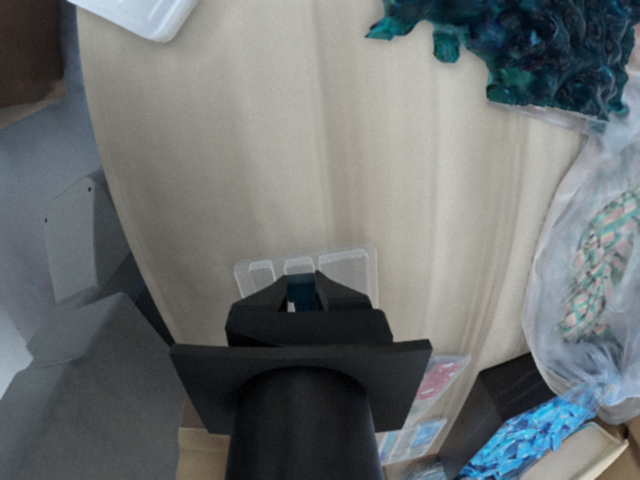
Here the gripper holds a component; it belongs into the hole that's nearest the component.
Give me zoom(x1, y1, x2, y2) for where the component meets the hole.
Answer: zoom(230, 220, 330, 320)
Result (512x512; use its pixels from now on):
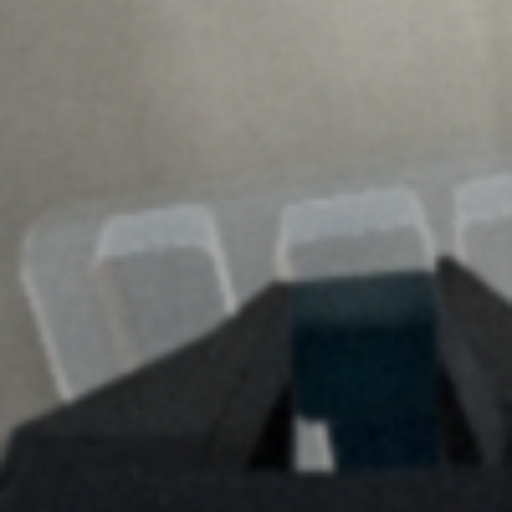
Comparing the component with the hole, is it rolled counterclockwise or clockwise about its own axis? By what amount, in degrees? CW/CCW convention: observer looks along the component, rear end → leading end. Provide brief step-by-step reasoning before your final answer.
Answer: Across its leading end, its midline runs from (289, 328) to (436, 315)
Matched to the hole, that would run from (290, 333) to (435, 309)
So it's rolled about 6° clockwise
Final answer: 6 deg clockwise
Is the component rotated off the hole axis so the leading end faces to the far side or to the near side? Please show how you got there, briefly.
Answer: Leading end at (362, 321)
10 mm back along its center line: (368, 374)
If it were straight, that would be at (366, 365)
The difference has a component of 9.1 px to the far side
At about 5.99 px/mm, that's 9.1 / 5.99 = 1.5 mm
Its rear end leans asin(1.5 / 10) = 9° that way, so its leading end points to the near side
Final answer: near side
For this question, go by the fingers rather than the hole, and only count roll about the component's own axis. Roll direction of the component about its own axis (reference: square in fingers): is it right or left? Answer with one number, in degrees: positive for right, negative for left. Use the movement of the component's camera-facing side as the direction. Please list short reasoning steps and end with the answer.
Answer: Across its leading end, its midline runs from (289, 328) to (436, 315)
Square in the fingers, that would run from (288, 326) to (436, 316)
So it's rolled about 2° left
Final answer: -2
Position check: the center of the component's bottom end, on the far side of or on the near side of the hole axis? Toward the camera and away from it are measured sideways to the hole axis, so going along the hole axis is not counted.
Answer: near side
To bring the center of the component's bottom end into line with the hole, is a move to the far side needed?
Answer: yes
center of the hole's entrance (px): (363, 302)
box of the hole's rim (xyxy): [270, 221, 451, 378]
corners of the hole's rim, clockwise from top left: (270, 247), (429, 221), (451, 353), (301, 378)
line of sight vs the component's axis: 45 deg
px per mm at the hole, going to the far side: 5.8
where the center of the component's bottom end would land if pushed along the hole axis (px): (359, 289)
